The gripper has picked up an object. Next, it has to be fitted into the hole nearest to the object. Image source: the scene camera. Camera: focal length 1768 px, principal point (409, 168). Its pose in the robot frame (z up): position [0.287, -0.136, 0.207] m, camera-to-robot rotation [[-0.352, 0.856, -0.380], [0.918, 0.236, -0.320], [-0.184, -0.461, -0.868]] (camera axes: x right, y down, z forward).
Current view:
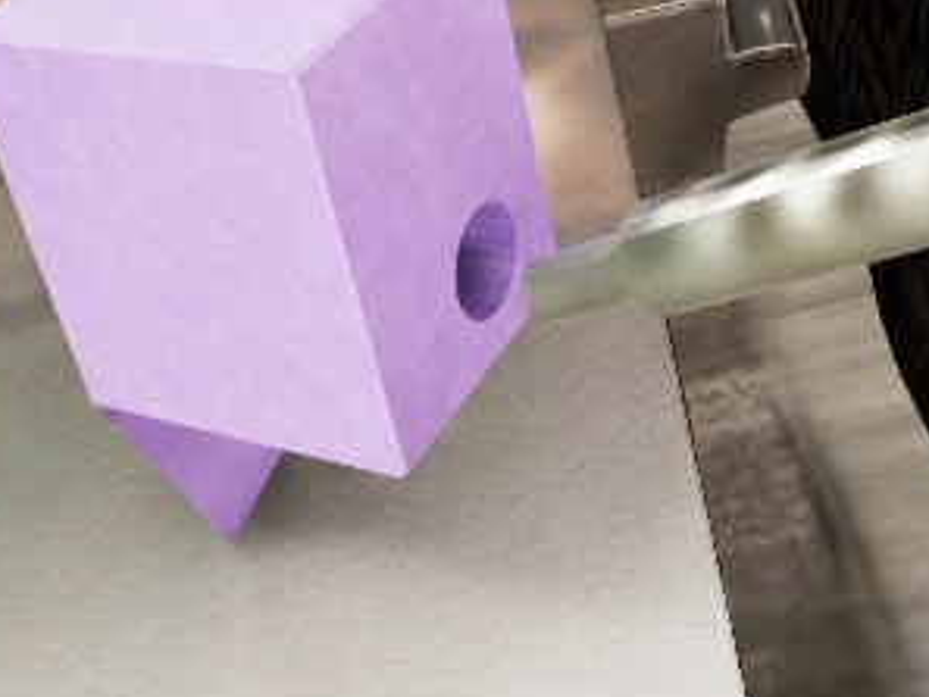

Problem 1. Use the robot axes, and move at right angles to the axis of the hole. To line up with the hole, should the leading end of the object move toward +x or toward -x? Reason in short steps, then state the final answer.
Move toward the bottom of the picture ≈ -1.9 mm, along [0.92, 0.10, -0.38]
Move further from the camera ≈ 5.0 mm, along [-0.39, 0.23, -0.89]
x: -1.9 × 0.92 + 5.0 × -0.39 = -3.7 mm
=> -x

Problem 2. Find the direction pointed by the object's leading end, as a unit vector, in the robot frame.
[0.22, -0.79, -0.57]

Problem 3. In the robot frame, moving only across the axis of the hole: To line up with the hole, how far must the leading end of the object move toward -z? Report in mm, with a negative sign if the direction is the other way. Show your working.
Move toward the bottom of the picture ≈ -1.9 mm, along [0.92, 0.10, -0.38]
Move further from the camera ≈ 5.0 mm, along [-0.39, 0.23, -0.89]
z: -1.9 × -0.38 + 5.0 × -0.89 = -3.7 mm
=> 3.7

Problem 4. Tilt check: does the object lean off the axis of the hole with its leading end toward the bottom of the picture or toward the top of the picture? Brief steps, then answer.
Leading end at (544, 291)
30 mm back along its center line: (831, 207)
If it were straight, that would be at (872, 346)
The difference has a component of 128.7 px toward the top of the picture
At about 12.56 px/mm, that's 128.7 / 12.56 = 10.2 mm
Its tail end leans asin(10.2 / 30) = 20° that way, so its leading end points toward the bottom of the picture
=> down

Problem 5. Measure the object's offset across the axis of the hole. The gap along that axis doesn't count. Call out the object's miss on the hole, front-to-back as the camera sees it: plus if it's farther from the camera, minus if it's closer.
-5.0 mm

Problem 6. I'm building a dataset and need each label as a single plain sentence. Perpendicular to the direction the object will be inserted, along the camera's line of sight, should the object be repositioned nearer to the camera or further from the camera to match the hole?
It should be repositioned further from the camera.

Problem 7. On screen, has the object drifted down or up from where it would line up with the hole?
Down

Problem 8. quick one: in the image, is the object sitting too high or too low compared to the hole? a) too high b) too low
b

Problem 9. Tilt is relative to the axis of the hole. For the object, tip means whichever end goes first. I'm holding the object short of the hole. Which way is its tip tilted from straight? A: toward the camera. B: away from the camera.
B

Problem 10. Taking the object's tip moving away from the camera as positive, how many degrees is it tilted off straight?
14°

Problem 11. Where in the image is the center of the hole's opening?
(486, 261)

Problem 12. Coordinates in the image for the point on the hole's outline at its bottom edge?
(476, 322)

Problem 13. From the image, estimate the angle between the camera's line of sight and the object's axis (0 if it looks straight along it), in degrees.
51

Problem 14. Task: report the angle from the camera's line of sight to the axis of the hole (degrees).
61

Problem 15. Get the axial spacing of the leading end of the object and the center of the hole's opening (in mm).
9.1

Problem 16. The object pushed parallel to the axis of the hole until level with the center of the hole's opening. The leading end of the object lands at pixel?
(457, 276)
